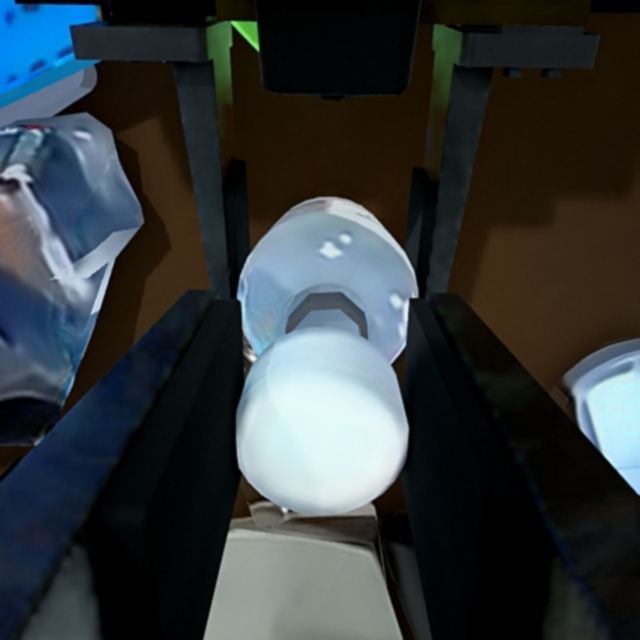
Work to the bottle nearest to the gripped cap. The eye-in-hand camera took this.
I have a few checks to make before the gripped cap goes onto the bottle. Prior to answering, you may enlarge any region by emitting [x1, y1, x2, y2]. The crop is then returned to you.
[150, 260, 430, 540]
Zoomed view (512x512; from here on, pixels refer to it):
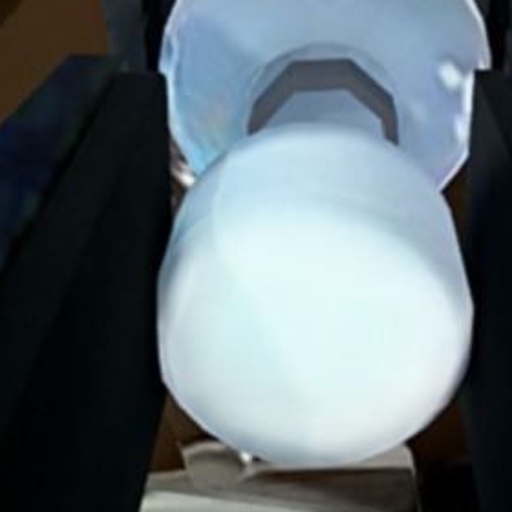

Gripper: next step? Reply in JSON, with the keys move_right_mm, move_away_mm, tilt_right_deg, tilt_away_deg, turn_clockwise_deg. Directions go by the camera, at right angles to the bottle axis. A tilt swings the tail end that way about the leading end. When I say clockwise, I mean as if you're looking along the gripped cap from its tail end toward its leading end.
{"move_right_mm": 0.8, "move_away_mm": 1.8, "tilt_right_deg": 0, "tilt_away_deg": -5, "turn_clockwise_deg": 0}

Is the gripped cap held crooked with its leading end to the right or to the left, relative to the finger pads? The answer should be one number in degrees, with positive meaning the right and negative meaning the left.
0

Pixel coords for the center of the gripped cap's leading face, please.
[314, 254]

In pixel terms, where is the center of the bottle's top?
[324, 152]

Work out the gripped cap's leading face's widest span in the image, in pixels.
283

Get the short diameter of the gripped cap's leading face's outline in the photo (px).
252

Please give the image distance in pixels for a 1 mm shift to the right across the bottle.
9.3

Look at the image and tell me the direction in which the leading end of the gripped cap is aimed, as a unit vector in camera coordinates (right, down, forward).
[0.02, -0.34, 0.94]

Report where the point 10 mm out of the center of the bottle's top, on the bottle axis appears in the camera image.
[324, 183]

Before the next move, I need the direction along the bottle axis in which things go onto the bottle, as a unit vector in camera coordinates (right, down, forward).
[0.01, -0.26, 0.96]

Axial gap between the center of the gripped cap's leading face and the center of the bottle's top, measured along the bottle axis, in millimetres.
32.0 mm

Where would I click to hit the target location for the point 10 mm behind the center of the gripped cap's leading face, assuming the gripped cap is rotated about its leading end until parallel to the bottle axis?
[313, 313]

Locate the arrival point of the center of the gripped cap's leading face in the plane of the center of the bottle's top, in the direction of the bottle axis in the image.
[316, 135]
